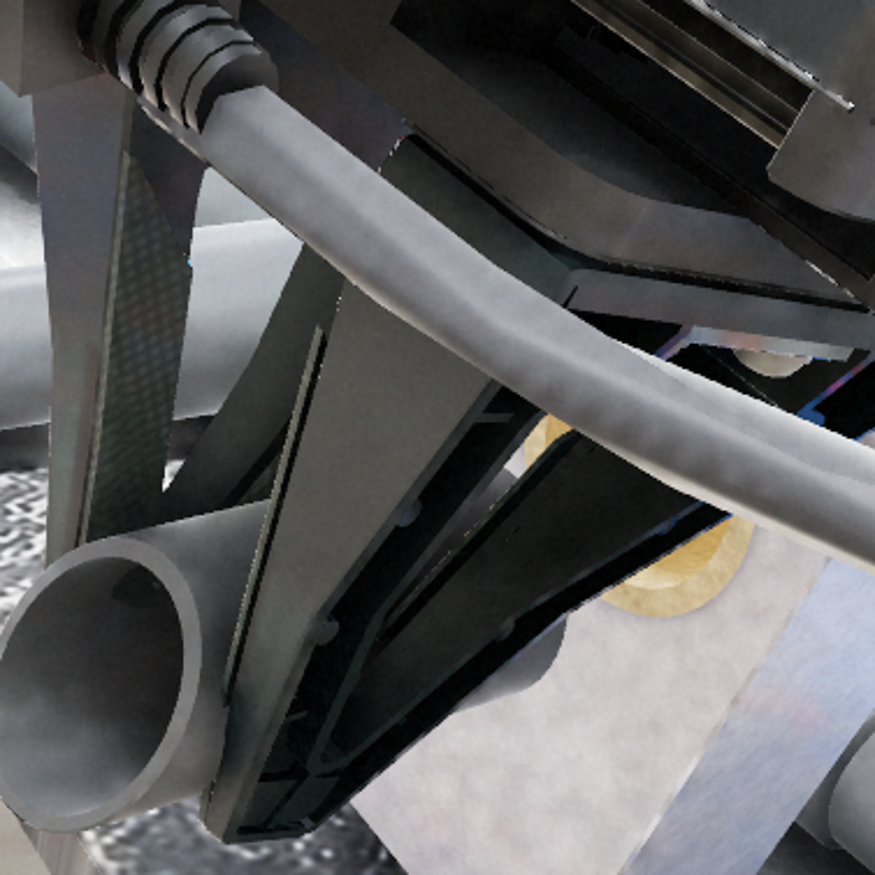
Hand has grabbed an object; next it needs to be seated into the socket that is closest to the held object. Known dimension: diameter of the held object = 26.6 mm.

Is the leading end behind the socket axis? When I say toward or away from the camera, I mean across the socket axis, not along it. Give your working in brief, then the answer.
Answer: Leading end at (481, 575), socket at (636, 466)
Gap along the axis ≈ 32.4 mm
Pushed straight in, it lands at (678, 517)
Its miss has a component of 27.3 px toward the viewer
Scale that way ≈ 6.36 px/mm
Offset = 27.3 / 6.36 = 4.3 mm
=> No
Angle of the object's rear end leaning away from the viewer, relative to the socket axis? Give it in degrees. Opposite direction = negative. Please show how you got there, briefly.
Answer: If it were straight, the object would be seen about 47° from end-on
It's seen about 48° from end-on
Its rear end leans 48 - 47 = 1° away from the viewer, so its leading end points toward the viewer
=> 1
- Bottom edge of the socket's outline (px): (670, 586)
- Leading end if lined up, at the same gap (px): (437, 521)
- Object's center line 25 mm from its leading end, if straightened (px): (308, 626)
